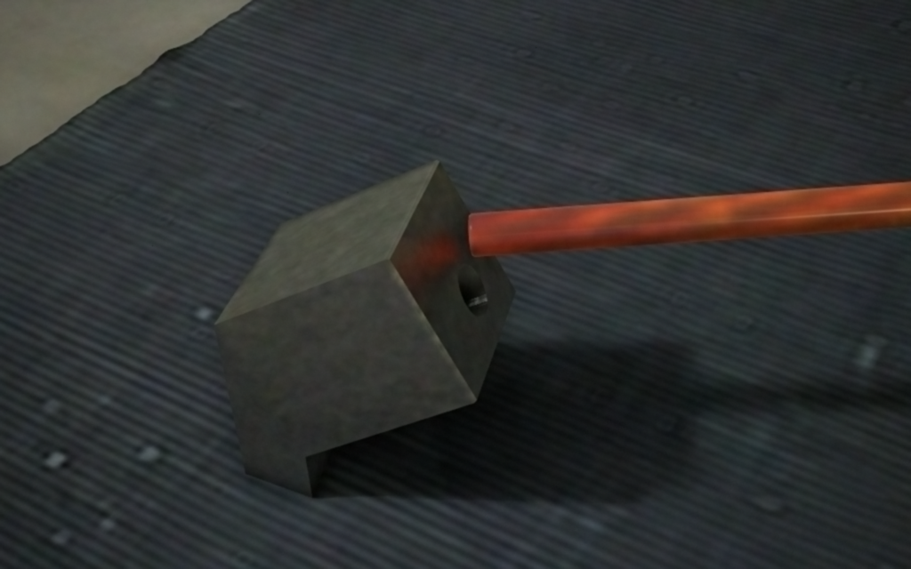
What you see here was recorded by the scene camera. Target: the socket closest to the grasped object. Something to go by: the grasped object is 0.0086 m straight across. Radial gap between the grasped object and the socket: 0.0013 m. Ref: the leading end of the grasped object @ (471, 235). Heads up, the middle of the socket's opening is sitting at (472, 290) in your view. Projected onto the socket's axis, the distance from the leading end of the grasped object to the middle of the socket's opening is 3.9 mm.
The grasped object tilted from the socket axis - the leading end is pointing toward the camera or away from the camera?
Toward
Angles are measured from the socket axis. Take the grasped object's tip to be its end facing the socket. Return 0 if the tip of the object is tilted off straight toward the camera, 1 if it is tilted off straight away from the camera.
0
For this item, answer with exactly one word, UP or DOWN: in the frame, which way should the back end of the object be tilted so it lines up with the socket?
UP
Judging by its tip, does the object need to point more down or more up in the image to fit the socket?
down
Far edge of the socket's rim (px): (483, 286)
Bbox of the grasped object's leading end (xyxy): [468, 213, 473, 256]
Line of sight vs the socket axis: 65.1°
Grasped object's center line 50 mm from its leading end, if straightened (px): (703, 147)
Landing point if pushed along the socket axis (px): (454, 241)
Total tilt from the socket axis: 23.7°
